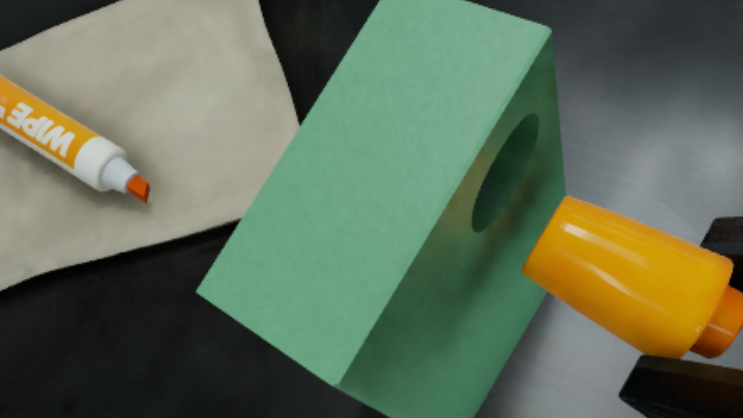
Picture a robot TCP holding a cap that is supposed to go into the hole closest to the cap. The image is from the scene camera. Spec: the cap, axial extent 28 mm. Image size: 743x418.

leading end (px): (542, 233)
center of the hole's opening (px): (505, 173)
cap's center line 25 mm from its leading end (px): (712, 320)
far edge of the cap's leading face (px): (544, 233)
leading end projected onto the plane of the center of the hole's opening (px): (503, 215)
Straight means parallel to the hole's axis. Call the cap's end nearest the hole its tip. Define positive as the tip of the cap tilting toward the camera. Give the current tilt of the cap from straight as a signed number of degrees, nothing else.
8
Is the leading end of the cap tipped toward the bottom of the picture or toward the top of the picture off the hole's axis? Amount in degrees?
up, 3 deg
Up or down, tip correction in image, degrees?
Down 3°
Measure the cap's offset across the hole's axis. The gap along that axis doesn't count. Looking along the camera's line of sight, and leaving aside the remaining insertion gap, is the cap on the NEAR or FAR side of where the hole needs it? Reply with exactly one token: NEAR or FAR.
FAR
